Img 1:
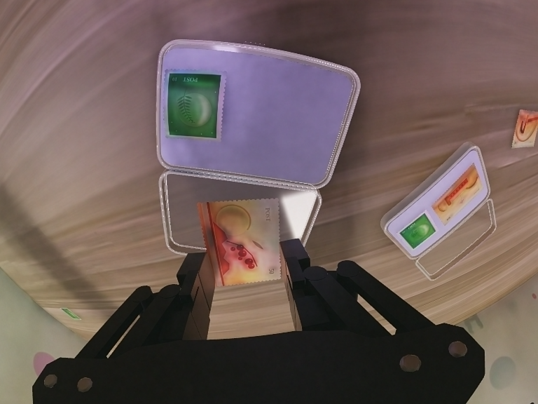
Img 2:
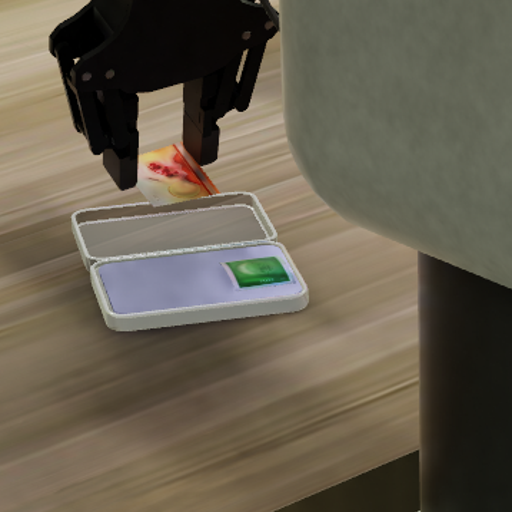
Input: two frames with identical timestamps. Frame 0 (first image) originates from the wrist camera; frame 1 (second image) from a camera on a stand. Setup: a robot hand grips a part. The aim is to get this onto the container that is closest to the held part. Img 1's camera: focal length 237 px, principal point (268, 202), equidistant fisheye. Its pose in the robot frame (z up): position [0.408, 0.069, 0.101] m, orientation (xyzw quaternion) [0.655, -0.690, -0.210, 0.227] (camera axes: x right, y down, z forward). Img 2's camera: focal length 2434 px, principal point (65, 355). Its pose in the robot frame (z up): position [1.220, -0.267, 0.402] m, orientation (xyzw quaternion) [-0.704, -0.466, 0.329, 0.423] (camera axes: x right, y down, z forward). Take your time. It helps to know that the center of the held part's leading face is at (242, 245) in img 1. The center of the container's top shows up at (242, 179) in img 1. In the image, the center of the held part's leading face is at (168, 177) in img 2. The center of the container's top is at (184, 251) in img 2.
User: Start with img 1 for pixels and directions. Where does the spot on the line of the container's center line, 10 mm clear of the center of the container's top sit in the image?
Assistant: (241, 190)
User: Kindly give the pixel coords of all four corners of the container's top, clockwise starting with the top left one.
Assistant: (160, 36), (365, 70), (295, 267), (167, 252)
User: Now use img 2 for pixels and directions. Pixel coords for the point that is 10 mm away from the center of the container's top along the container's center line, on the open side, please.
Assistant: (183, 229)
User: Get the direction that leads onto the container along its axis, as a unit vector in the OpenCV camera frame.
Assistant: [0.07, 0.90, 0.43]
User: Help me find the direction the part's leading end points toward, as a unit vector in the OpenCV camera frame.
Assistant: [0.05, 0.79, 0.62]
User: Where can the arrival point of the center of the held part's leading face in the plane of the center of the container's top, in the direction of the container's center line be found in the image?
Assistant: (171, 240)
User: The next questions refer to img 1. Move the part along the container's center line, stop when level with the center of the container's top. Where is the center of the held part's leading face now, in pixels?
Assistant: (245, 203)
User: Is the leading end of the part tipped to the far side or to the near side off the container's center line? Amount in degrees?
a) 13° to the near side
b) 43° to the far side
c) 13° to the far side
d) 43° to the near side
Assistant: c
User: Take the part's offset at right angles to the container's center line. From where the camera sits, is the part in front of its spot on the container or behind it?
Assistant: behind
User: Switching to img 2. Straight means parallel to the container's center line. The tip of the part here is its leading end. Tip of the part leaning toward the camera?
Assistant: No
